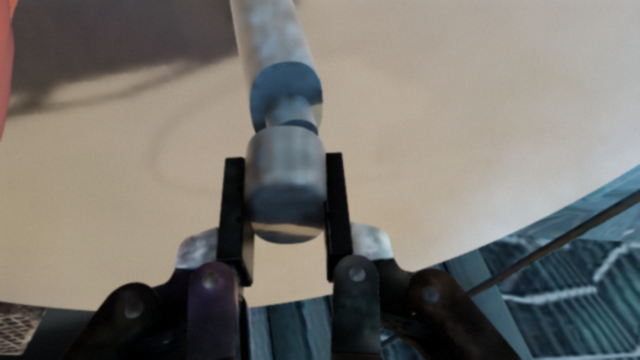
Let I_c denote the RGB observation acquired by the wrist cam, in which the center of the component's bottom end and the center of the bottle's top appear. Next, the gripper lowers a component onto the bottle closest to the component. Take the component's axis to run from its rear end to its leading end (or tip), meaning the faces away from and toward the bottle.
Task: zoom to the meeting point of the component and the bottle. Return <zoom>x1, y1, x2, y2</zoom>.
<zoom>190, 90, 380, 280</zoom>
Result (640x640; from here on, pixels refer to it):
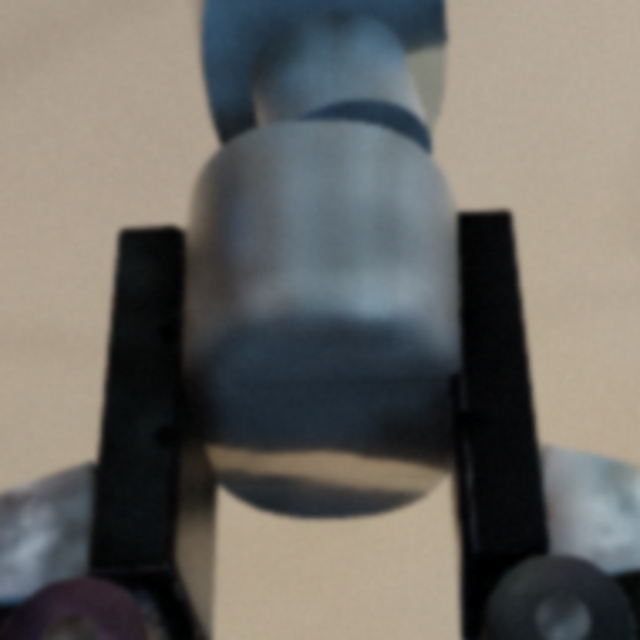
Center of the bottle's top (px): [351, 161]
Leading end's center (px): [327, 258]
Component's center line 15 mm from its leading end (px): [328, 382]
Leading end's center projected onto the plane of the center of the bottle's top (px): [312, 195]

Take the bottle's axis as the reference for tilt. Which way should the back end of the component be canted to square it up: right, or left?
It should be canted right.

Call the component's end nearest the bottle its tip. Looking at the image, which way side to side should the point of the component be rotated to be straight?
Left

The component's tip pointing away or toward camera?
toward

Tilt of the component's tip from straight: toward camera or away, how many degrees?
Toward, 4.0°

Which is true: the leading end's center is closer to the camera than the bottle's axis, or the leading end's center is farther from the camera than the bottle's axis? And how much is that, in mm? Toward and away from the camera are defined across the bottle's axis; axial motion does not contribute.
3.8 mm farther

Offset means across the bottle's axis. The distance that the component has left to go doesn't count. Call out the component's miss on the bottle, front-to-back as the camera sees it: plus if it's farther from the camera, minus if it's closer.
+3.8 mm
